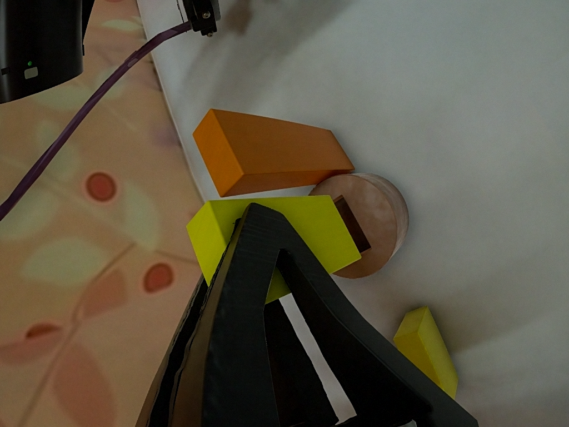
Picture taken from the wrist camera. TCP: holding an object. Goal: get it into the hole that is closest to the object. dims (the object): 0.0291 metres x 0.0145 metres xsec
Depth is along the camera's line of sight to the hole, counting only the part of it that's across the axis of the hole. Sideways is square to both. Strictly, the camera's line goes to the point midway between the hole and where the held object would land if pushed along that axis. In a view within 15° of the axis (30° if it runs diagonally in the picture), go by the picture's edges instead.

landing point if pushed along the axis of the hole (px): (352,224)
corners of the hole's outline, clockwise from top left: (318,209), (341,194), (372,249), (347,261)
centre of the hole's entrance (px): (344,228)
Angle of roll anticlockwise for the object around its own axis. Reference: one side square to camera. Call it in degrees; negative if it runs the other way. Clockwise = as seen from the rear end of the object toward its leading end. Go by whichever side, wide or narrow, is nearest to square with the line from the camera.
14
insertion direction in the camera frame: [0.60, -0.15, 0.78]
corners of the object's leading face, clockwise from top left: (306,211), (329,194), (362,257), (335,271)
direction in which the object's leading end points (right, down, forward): [0.64, -0.07, 0.76]
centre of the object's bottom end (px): (333,233)
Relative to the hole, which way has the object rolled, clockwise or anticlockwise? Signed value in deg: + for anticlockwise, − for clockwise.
1
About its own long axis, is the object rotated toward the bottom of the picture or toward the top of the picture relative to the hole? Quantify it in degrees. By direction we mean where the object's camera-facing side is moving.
up, 1 degree
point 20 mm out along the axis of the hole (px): (325,238)
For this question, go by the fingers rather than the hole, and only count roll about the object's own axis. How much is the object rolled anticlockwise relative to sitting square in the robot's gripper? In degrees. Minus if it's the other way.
-6
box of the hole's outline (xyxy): [318, 194, 372, 261]
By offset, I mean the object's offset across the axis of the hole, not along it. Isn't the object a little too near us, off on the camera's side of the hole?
Yes
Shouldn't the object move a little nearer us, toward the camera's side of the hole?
No
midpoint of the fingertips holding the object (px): (246,235)
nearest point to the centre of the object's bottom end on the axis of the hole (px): (324,238)
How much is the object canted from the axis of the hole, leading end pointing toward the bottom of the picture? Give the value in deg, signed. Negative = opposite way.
5
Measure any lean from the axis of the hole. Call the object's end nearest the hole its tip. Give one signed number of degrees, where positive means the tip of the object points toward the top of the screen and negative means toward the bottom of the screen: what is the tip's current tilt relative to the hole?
-5
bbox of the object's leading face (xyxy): [306, 194, 362, 271]
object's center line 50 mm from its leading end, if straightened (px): (248,272)
